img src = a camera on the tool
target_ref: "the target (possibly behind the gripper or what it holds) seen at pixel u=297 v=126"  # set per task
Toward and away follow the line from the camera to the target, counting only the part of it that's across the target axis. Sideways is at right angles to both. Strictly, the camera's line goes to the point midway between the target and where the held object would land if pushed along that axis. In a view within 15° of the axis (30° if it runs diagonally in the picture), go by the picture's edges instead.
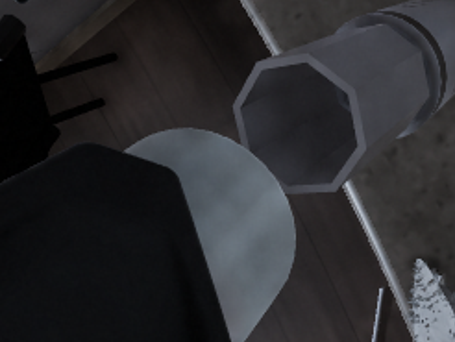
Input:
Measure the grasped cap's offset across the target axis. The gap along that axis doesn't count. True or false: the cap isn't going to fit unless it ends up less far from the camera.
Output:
True
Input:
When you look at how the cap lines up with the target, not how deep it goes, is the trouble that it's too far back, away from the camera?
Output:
Yes
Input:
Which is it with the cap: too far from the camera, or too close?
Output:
Too far from the camera, 9.2 mm.
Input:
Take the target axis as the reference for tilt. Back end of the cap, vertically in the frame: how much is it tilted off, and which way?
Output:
6.5°, down
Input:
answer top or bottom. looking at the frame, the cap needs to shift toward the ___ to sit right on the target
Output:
top
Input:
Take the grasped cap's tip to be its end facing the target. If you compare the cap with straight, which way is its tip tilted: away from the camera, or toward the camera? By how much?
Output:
Away from the camera, 2.6 degrees
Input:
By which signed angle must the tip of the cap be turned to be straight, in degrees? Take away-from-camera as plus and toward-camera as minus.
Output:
-2.6°
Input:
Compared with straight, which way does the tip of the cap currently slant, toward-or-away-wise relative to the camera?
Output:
Away from the camera
